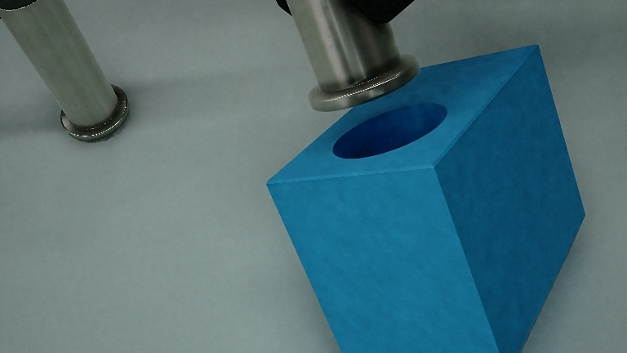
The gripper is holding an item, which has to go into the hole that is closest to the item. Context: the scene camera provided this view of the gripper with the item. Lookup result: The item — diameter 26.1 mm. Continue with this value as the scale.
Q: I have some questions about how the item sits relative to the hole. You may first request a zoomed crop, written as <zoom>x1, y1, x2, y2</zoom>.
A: <zoom>270, 0, 540, 270</zoom>
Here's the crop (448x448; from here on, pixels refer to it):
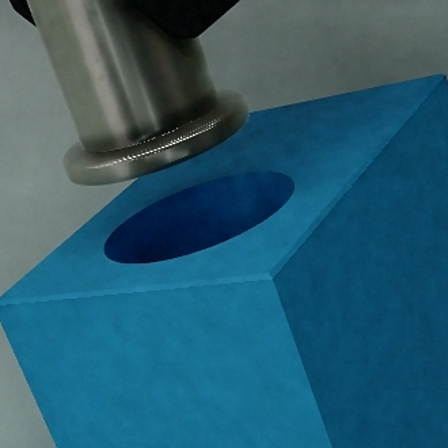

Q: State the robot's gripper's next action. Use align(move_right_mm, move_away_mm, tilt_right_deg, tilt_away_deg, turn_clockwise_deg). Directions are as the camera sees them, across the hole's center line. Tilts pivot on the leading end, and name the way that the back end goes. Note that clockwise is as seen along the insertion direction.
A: align(1.7, 0.8, -1, -1, 0)
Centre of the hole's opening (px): [197, 215]
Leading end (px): [158, 147]
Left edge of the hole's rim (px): [103, 250]
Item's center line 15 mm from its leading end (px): [121, 42]
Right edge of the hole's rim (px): [292, 179]
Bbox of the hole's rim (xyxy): [103, 171, 294, 263]
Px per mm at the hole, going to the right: 7.2
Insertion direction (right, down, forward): [0.37, 0.87, 0.33]
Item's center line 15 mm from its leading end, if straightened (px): [119, 43]
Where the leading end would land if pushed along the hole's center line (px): [186, 221]
